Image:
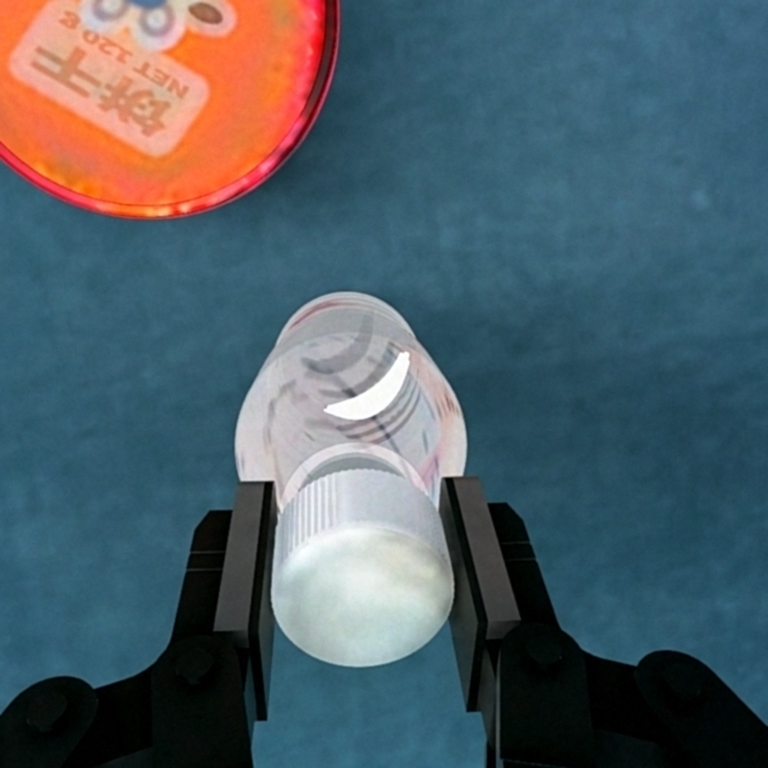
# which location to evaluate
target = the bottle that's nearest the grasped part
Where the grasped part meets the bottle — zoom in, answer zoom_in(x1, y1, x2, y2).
zoom_in(210, 350, 520, 660)
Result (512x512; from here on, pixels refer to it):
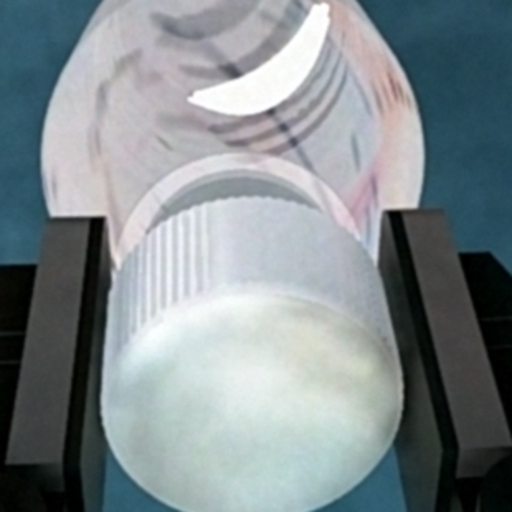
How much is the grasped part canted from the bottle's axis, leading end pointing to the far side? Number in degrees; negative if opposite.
-14
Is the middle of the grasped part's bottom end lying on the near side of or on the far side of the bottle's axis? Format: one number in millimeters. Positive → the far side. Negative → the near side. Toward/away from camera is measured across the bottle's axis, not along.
-0.1
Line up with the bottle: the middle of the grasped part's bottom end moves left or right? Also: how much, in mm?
0.5 mm left
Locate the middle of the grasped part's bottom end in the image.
(246,313)
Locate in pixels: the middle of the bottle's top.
(240,274)
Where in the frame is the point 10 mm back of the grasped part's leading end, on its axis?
(251,368)
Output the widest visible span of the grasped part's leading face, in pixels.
278
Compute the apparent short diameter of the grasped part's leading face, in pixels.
225
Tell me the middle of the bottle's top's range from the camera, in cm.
16.5 cm
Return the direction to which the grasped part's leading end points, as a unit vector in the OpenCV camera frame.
[-0.07, -0.43, 0.90]
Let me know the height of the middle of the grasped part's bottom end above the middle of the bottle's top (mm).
12.6
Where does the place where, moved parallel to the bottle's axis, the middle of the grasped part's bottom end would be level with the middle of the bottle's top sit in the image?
(244,273)
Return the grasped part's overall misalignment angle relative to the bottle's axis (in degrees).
14
